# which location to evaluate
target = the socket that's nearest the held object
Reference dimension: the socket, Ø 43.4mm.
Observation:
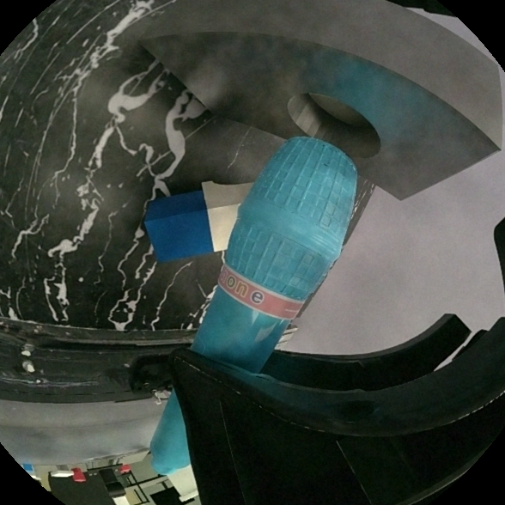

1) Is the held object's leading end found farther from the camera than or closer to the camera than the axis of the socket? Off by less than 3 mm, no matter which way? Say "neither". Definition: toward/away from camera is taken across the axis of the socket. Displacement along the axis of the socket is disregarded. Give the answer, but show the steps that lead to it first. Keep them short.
Leading end at (321, 158), socket at (333, 128)
Gap along the axis ≈ 12.5 mm
Pushed straight in, it lands at (332, 137)
Its miss has a component of 8.1 px farther from the camera
Scale that way ≈ 0.96 px/mm
Offset = 8.1 / 0.96 = 8.4 mm
=> Farther
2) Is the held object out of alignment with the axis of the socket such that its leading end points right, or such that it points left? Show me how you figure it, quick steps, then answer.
Leading end at (321, 158)
50 mm back along its center line: (275, 260)
If it were straight, that would be at (267, 254)
The difference has a component of 8.7 px right
At about 2.32 px/mm, that's 8.7 / 2.32 = 3.8 mm
Its tail end leans asin(3.8 / 50) = 4° that way, so its leading end points left
=> Left
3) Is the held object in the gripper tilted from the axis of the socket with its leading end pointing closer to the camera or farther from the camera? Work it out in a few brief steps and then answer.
If it were straight, the held object would be seen about 70° from end-on
It's seen about 62° from end-on
Its tail end leans 70 - 62 = 8° closer to the camera, so its leading end points farther from the camera
=> Farther
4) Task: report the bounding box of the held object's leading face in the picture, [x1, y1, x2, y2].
[286, 133, 357, 178]
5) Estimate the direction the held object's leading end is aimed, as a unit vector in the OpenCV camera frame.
[0.43, -0.90, -0.04]
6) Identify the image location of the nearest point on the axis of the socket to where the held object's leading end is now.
(321, 150)
